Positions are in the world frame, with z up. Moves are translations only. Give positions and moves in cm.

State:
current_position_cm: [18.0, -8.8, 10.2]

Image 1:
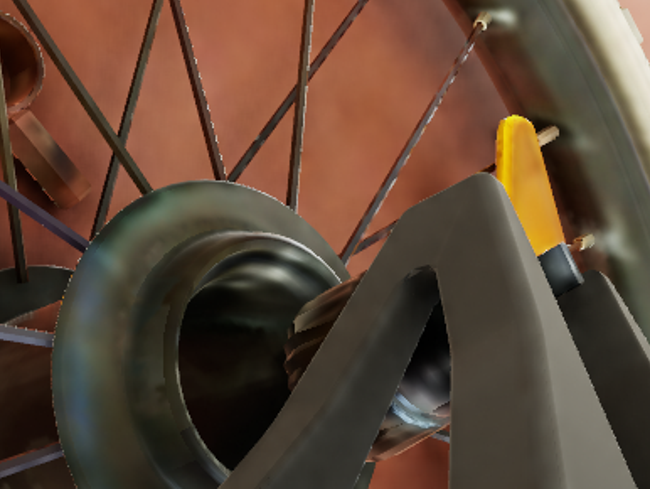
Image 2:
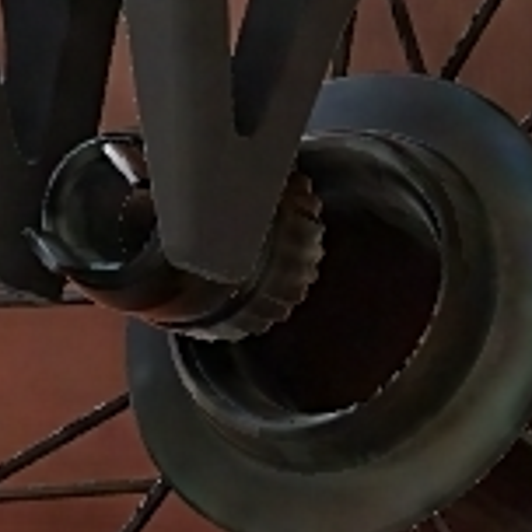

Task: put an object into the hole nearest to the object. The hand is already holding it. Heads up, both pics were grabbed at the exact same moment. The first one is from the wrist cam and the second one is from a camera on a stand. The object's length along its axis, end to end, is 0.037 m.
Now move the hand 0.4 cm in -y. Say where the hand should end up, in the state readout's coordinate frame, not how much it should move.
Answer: [18.0, -9.2, 10.2]
